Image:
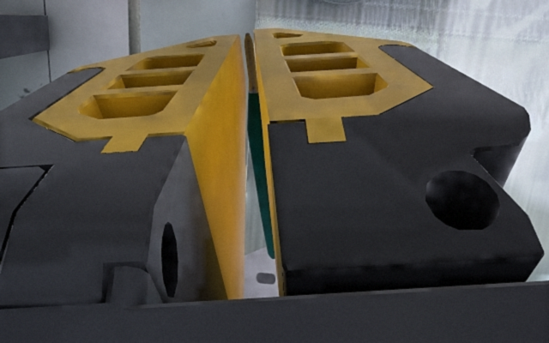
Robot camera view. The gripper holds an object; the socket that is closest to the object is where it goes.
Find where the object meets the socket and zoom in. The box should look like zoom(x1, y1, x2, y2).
zoom(230, 200, 330, 300)
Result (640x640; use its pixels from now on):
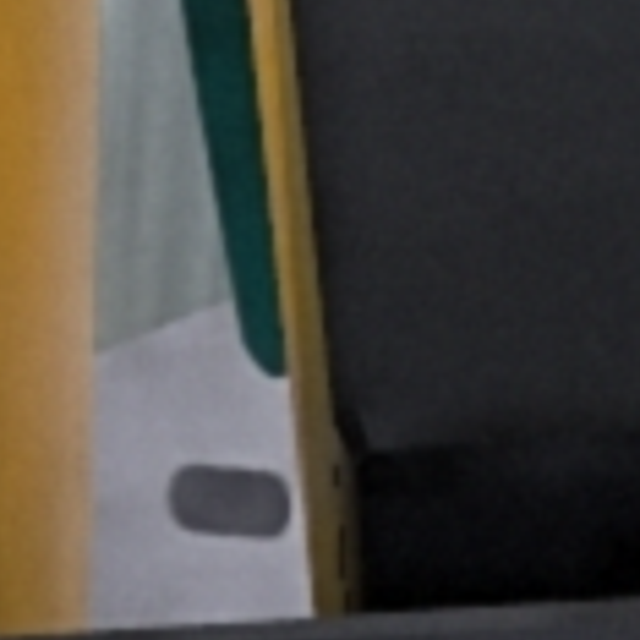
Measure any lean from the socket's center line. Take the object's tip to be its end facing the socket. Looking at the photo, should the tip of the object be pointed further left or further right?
It should be pointed further left.
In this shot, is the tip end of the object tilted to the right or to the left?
It's tilted to the right.
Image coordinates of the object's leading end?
x=278, y=365
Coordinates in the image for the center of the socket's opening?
x=231, y=501
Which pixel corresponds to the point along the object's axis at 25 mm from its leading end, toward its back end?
x=242, y=78
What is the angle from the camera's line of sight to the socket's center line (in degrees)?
32°
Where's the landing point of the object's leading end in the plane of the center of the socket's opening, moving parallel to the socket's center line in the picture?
x=228, y=500
